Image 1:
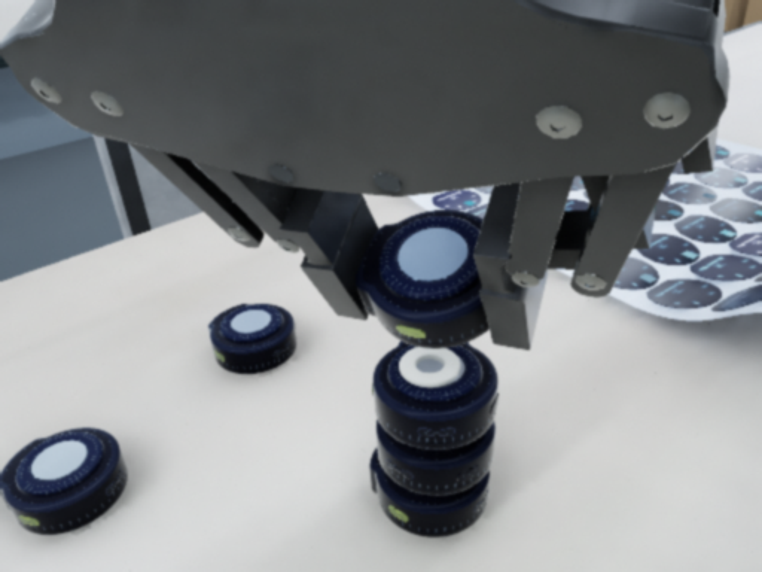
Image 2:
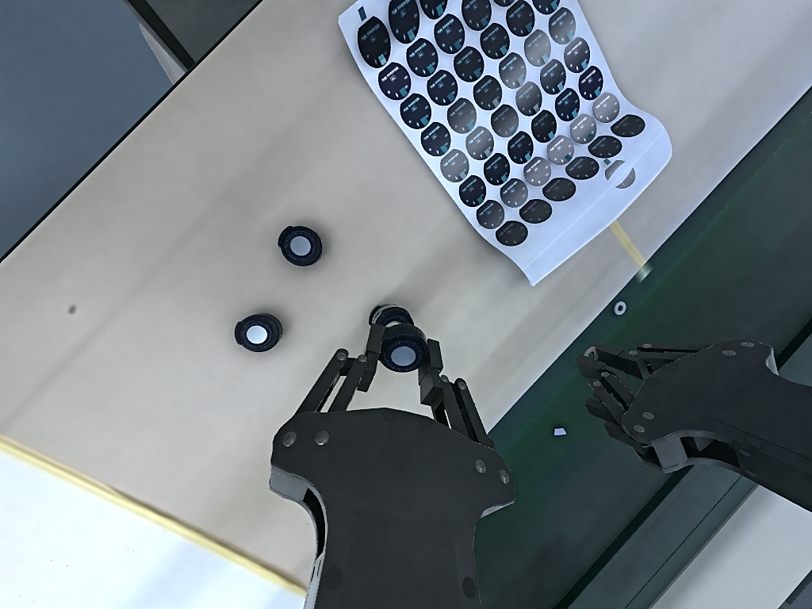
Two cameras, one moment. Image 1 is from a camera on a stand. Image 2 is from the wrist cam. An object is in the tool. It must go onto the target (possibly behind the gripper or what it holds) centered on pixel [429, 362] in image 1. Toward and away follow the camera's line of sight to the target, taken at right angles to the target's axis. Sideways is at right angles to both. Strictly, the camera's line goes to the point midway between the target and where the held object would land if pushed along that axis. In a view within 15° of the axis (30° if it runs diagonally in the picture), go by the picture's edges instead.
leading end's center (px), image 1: [437, 290]
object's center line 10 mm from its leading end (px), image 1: [429, 260]
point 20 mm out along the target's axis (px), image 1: [428, 289]
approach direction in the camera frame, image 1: [0.06, 0.85, 0.52]
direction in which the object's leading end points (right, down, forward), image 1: [0.22, 0.62, 0.75]
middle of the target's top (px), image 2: [393, 332]
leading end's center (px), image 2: [401, 343]
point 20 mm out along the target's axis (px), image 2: [398, 340]
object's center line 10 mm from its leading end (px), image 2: [401, 353]
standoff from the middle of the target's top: 20 mm
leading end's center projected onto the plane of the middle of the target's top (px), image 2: [396, 334]
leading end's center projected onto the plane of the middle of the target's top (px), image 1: [438, 366]
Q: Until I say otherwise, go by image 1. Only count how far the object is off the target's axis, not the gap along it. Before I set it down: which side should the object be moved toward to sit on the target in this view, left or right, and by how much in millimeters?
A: Left, 2 millimeters
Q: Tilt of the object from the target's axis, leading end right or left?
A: right
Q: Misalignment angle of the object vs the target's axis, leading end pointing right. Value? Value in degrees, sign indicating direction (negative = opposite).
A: 9
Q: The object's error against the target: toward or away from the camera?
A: Toward
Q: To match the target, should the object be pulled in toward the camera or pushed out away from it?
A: Pushed out
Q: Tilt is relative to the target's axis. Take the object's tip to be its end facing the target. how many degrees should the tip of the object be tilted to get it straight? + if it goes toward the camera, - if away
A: +19°
